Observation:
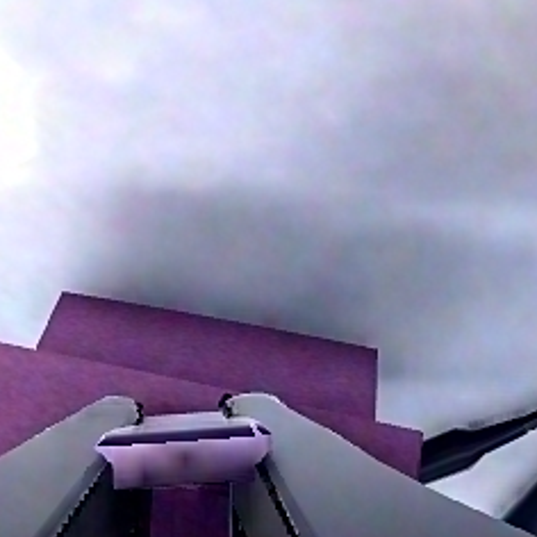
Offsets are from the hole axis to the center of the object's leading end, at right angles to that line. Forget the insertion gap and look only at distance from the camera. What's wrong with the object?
Too far from the camera.
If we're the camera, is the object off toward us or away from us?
away from us
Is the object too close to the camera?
No.
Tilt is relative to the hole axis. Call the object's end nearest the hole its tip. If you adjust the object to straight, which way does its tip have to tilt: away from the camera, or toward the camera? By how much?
Toward the camera, 25.4 degrees
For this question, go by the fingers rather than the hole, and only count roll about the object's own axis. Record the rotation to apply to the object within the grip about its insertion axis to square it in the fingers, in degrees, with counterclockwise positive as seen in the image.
-4.0°
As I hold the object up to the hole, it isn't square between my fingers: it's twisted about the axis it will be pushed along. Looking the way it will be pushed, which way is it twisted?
Counterclockwise
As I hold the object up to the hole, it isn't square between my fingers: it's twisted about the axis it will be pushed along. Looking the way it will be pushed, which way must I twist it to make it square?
Clockwise
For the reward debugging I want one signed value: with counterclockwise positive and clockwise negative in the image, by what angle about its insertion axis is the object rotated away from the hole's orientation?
17.1°
